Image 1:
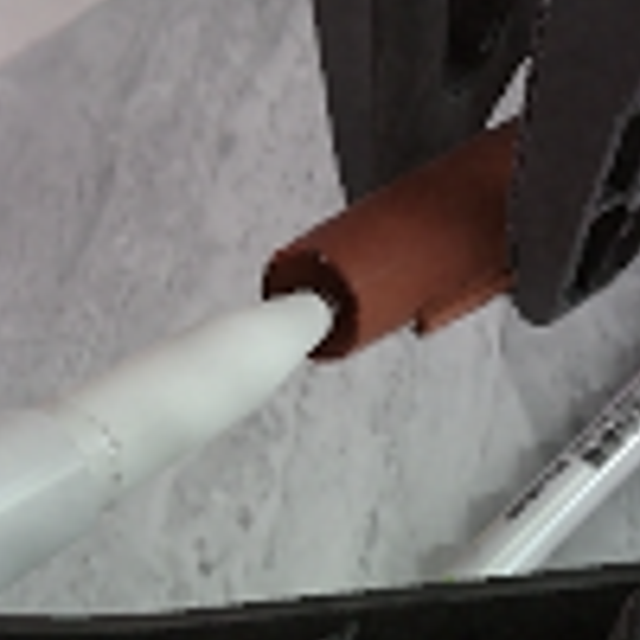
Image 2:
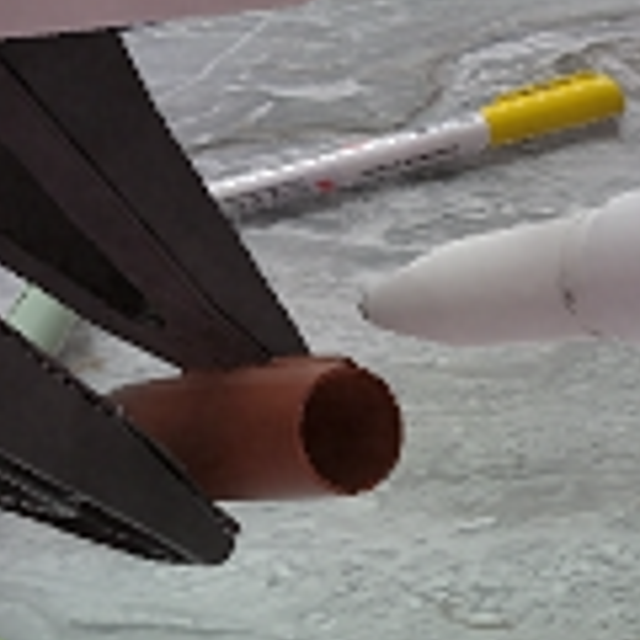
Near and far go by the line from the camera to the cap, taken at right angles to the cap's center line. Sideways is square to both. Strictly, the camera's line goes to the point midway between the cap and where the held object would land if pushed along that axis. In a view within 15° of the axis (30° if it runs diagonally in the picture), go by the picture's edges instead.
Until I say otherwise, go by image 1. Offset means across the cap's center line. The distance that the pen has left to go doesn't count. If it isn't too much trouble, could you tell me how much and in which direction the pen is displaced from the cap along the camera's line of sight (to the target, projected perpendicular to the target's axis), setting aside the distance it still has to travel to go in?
10 mm toward the camera
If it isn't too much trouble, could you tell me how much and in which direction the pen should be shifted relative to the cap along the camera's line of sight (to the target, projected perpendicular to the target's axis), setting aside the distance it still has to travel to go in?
10 mm away from the camera
